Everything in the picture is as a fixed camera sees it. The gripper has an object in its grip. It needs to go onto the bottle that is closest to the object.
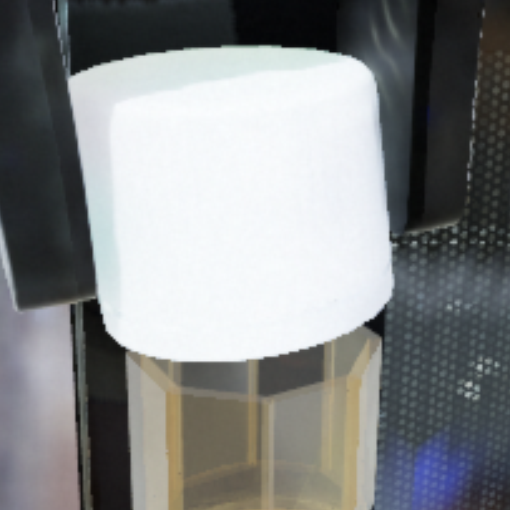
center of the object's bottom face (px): (254, 296)
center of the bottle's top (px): (259, 344)
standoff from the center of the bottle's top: 3.9 mm
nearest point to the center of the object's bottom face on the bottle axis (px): (259, 310)
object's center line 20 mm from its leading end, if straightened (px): (254, 115)
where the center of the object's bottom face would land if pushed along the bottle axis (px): (254, 329)

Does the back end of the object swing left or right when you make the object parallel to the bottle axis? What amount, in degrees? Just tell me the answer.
right, 6 degrees

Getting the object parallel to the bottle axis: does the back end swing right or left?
right

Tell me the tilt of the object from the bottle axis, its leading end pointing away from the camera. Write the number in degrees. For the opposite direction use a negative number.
0

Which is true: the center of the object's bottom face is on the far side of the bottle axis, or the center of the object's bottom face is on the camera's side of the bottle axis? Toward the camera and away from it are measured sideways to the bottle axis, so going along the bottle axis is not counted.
far side
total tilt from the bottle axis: 6 degrees
